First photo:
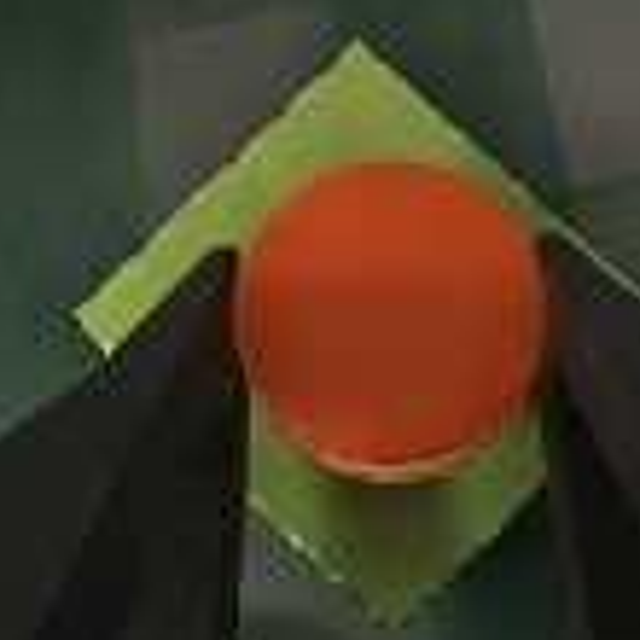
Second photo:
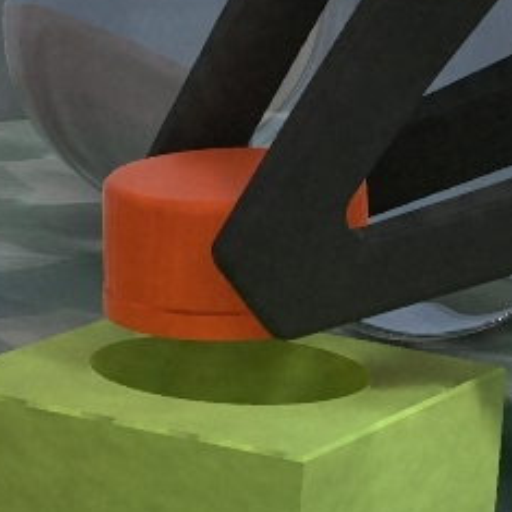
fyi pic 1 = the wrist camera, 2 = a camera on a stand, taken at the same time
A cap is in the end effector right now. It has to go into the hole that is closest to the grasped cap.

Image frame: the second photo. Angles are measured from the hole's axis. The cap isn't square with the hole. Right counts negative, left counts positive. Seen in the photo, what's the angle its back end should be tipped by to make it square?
-6°

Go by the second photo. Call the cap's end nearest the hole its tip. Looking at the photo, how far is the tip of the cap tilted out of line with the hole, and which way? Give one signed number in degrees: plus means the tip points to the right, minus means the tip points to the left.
6°

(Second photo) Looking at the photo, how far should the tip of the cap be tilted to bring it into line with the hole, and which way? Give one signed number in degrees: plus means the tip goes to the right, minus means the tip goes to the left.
-6°

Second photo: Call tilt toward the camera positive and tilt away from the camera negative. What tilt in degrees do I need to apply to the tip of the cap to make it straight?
+2°
